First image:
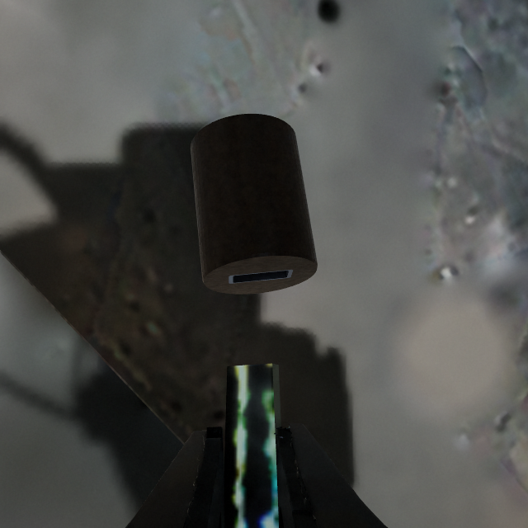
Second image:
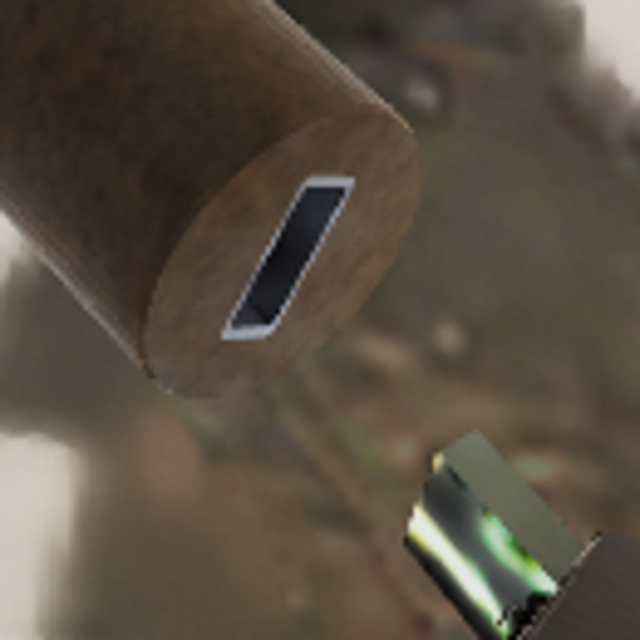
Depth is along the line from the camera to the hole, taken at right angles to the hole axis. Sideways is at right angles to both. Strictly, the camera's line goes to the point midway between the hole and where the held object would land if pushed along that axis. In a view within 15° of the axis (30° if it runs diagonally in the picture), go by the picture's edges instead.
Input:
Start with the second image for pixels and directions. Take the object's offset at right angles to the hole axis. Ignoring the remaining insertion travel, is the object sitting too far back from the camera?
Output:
Yes.

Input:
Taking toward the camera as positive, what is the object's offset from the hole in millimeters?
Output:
-1.6 mm

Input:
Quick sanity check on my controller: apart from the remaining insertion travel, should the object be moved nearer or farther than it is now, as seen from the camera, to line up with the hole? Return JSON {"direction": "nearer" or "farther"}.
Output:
{"direction": "nearer"}

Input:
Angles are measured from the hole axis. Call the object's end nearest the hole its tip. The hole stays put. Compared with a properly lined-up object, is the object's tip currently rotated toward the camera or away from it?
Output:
The tip is rotated 6° toward the camera.

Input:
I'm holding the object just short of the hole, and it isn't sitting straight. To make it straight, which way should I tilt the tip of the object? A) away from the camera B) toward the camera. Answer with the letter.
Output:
A

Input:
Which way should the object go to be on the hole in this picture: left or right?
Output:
right

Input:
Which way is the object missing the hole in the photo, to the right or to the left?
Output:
It's missing it to the left.

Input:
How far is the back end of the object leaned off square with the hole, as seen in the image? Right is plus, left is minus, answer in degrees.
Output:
-4°

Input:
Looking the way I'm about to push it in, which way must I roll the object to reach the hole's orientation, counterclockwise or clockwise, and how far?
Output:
Clockwise, 26°.

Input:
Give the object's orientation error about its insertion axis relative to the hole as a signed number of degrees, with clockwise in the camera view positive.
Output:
-26°

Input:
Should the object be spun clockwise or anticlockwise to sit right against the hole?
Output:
clockwise
